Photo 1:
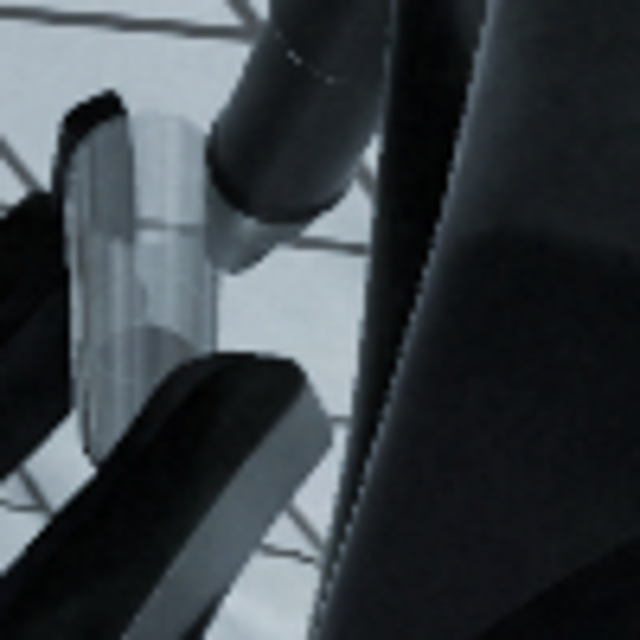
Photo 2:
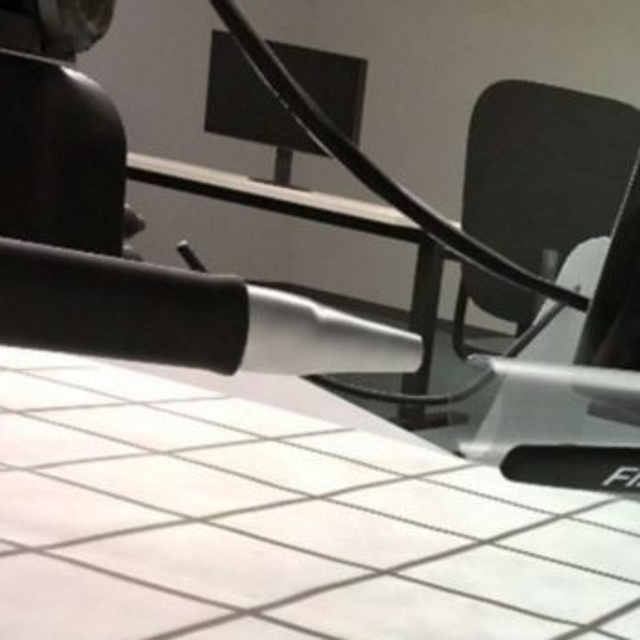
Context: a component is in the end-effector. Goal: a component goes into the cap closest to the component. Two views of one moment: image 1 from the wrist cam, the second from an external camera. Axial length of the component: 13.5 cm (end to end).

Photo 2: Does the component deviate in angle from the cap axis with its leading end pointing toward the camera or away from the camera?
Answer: Toward
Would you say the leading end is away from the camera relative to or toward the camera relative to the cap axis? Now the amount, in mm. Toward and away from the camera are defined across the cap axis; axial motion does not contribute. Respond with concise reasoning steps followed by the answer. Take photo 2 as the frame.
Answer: Photo 2: leading end at [419, 353], cap at [474, 407]
Photo 1: leading end at [232, 248], cap at [145, 178]
Let g be the gap along the axis, d the offset away from photo 2's camera, and s the offset downward in photo 2
s ≈ -4.6 mm
In photo 2 it looks 5.2 mm out along the axis: 0.87 g + 0.5 d + 0.01 s = 5.2
In photo 1 it looks 5.1 mm across the axis (right is positive): 0.96 d + 0.27 s = 5.1
Solving: g = 2.2 mm, d = 6.6 mm
Answer: 6.6 mm away
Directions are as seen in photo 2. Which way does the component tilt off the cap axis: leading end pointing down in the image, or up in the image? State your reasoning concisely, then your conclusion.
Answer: Leading end at [419, 353]
20 mm back along its center line: [174, 318]
If it were straight, that would be at [185, 329]
The difference has a component of 11.6 px up in the image
At about 12.18 px/mm, that's 11.6 / 12.18 = 1.0 mm
Its tail end leans asin(1.0 / 20) = 3° that way, so its leading end points down in the image
Answer: Down
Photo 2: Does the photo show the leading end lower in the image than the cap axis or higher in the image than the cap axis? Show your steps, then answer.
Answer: Leading end at [419, 353], cap at [474, 407]
Gap along the axis ≈ 2.2 mm
Pushed straight in, it lands at [441, 355]
Its miss has a component of 48.3 px up in the image
Scale that way ≈ 10.58 px/mm
Offset = 48.3 / 10.58 = 4.6 mm
Answer: Higher
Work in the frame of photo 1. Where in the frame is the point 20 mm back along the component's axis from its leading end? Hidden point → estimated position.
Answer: [296, 126]
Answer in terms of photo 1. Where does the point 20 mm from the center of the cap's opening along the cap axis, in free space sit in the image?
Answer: [145, 24]
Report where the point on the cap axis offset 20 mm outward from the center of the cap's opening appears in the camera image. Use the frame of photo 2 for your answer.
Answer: [244, 391]
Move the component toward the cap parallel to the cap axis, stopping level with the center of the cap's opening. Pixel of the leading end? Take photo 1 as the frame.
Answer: [231, 264]
